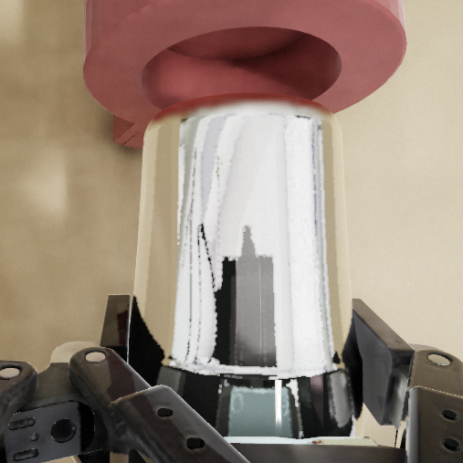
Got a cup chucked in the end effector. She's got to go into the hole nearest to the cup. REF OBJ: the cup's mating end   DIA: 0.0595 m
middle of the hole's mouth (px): (237, 82)
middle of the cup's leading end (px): (239, 119)
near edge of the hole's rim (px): (235, 27)
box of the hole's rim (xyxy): [139, 26, 341, 120]
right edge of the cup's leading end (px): (332, 116)
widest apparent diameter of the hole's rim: 203 px
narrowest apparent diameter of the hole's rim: 91 px
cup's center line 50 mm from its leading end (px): (239, 285)
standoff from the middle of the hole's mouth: 12 mm
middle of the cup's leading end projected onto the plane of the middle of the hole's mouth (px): (238, 83)
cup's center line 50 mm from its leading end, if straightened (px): (246, 284)
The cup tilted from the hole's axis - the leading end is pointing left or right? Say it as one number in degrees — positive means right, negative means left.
3
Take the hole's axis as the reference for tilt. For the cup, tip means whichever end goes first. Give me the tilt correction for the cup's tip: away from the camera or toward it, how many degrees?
Away from the camera, 6°
